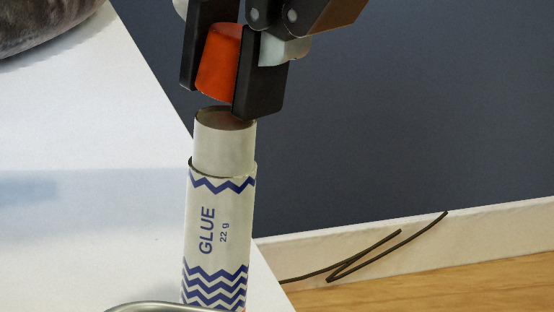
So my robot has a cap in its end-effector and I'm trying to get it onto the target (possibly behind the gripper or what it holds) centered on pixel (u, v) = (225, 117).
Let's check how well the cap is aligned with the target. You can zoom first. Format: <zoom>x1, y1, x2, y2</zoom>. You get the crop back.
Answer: <zoom>160, 50, 280, 170</zoom>
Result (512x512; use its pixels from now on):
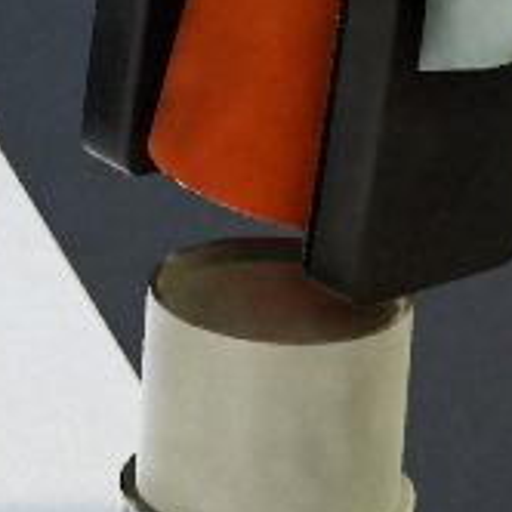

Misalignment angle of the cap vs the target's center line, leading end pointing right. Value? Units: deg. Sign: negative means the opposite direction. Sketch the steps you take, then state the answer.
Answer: Leading end at (293, 184)
10 mm back along its center line: (320, 80)
If it were straight, that would be at (300, 81)
The difference has a component of 19.9 px right
At about 11.21 px/mm, that's 19.9 / 11.21 = 1.8 mm
Its top leans asin(1.8 / 10) = 10° that way, so its leading end points left
=> -10

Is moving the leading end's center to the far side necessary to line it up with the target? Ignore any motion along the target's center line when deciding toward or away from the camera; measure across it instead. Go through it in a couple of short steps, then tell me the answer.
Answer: Leading end at (293, 184), target at (281, 289)
Gap along the axis ≈ 4.6 mm
Pushed straight on, it lands at (290, 231)
Its miss has a component of 59.0 px to the far side
Scale that way ≈ 4.48 px/mm
Offset = 59.0 / 4.48 = 13.2 mm
=> no

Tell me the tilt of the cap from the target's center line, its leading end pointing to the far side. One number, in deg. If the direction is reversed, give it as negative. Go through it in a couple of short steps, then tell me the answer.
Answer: If it were straight, the cap would be seen about 67° from end-on
It's seen about 74° from end-on
Its top leans 74 - 67 = 7° to the far side, so its leading end points to the near side
=> -7

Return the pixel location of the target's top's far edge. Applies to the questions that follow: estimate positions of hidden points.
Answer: (285, 236)

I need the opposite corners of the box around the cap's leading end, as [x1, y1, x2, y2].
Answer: [147, 129, 438, 241]

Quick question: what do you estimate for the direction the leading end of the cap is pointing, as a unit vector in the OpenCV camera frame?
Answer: [-0.25, 0.92, 0.31]

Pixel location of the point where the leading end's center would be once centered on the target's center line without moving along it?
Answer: (284, 242)
